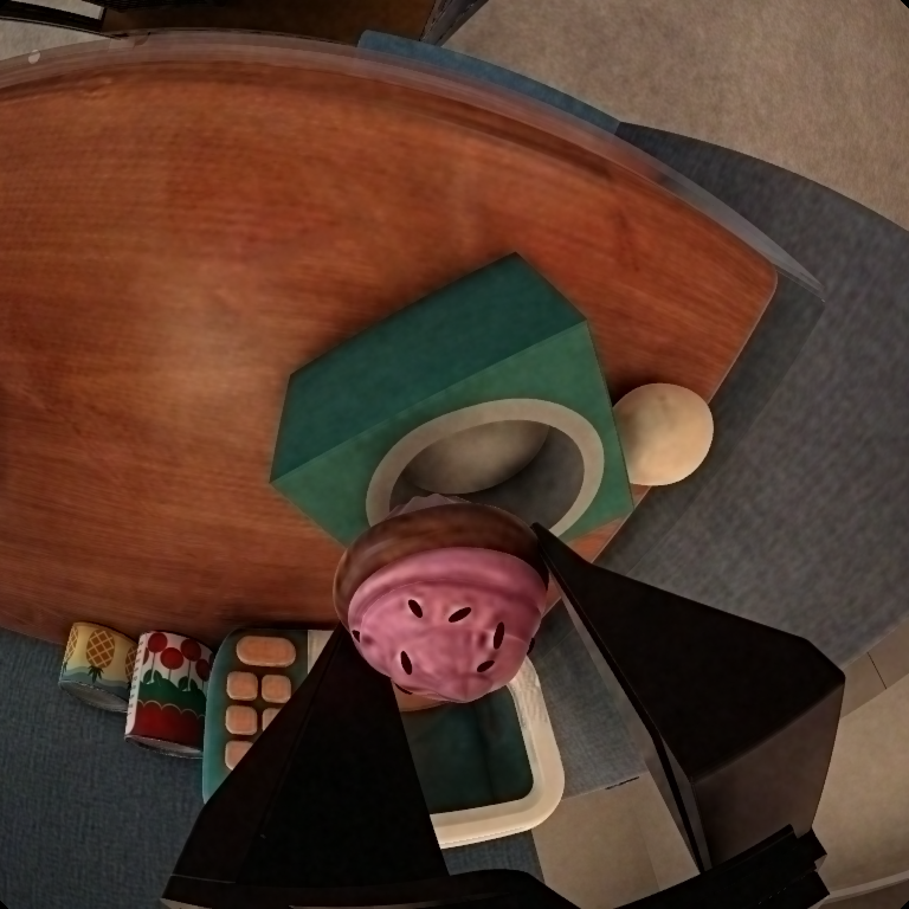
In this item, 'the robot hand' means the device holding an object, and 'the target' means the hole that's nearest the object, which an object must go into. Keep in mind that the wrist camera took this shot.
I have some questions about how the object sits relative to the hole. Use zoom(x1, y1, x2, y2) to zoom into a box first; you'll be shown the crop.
zoom(140, 360, 650, 870)
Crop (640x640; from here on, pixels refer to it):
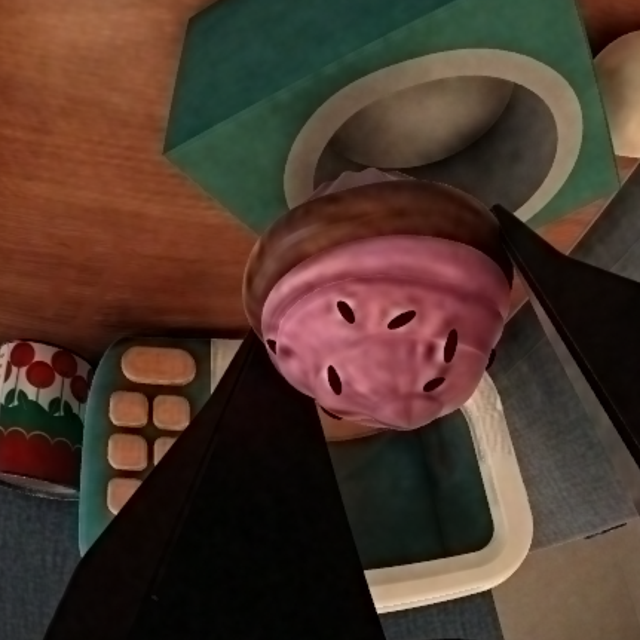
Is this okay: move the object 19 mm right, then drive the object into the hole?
No. Tilt the object's rear end 11° farther from the camera, pivoting on its leading end. Then make that move, and push it straight in.
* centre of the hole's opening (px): [440, 174]
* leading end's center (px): [365, 214]
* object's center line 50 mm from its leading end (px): [406, 411]
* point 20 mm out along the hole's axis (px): [463, 245]
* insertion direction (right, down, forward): [-0.18, -0.66, 0.73]
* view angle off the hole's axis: 50°
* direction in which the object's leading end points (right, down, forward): [-0.17, -0.51, 0.85]
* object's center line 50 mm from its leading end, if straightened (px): [409, 430]
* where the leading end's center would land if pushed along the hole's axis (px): [362, 199]
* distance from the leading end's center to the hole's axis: 19 mm
